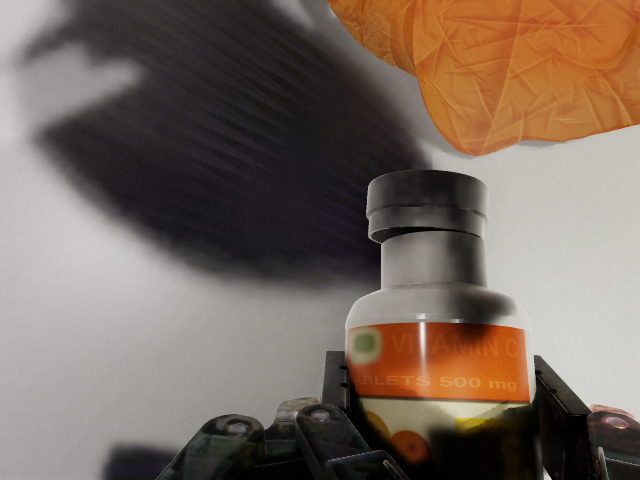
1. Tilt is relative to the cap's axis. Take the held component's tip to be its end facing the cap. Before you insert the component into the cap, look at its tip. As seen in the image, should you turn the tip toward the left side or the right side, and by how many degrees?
The right side, 4 degrees
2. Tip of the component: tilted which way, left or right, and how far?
4° to the left
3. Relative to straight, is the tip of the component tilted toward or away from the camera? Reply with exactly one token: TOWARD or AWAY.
AWAY
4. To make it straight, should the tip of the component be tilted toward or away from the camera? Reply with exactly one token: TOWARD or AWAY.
TOWARD
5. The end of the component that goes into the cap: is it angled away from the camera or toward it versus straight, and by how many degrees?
Away from the camera, 5°
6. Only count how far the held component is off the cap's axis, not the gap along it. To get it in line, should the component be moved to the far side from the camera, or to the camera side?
To the far side from the camera, 2.8 mm.
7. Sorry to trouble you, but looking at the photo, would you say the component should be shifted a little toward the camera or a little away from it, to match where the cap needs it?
away
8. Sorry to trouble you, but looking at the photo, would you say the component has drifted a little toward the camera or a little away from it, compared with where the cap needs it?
toward
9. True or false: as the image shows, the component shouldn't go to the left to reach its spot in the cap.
False
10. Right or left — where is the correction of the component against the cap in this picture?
Left
